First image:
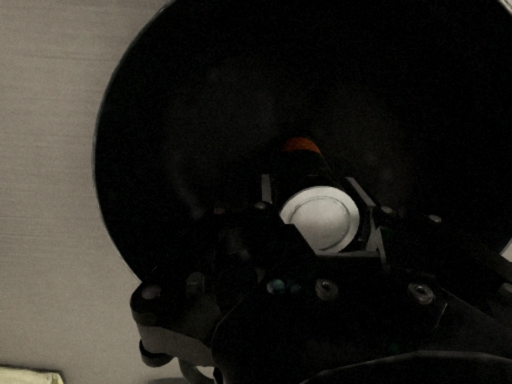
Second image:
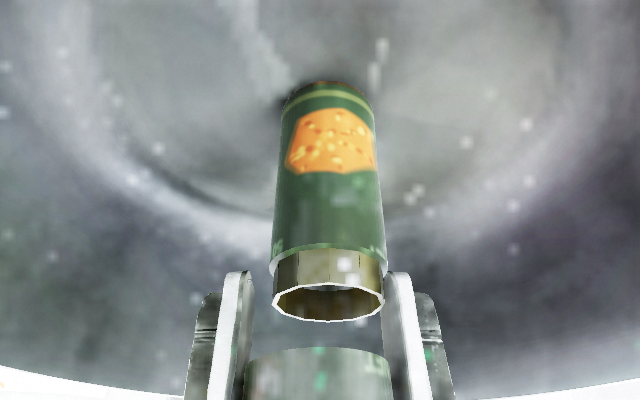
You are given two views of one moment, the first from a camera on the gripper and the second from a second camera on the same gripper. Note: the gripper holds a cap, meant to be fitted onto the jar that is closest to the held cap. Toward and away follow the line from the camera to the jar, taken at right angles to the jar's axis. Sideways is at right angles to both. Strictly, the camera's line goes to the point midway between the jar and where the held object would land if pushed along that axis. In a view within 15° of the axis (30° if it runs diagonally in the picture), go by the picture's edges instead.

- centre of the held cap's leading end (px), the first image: x=311, y=210
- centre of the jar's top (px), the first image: x=310, y=201
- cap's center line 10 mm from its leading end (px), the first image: x=316, y=220
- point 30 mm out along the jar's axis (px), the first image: x=319, y=231
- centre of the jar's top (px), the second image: x=328, y=305
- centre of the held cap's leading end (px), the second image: x=317, y=370
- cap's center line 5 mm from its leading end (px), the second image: x=317, y=390
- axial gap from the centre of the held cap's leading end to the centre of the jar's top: 21 mm
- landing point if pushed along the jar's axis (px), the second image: x=318, y=298
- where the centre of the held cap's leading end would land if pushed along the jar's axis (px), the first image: x=306, y=192
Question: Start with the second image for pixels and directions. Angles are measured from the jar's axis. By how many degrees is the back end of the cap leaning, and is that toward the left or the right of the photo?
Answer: 2°, toward the right.
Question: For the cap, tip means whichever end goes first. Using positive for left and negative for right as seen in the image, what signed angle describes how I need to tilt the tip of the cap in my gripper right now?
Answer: -2°
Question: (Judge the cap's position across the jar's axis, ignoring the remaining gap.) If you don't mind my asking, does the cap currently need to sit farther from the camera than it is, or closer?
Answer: farther
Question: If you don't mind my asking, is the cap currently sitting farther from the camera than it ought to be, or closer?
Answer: closer
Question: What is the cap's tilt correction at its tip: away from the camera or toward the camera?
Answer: The tip needs 4° toward the camera.
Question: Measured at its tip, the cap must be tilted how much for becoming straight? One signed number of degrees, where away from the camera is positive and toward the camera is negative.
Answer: -4°
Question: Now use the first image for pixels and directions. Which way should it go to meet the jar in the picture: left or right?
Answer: Right
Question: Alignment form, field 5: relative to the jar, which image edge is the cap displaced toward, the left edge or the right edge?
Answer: Left edge
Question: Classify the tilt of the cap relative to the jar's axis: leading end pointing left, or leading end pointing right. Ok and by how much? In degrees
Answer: 4 degrees left
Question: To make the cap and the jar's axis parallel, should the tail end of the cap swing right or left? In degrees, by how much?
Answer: 4 degrees left
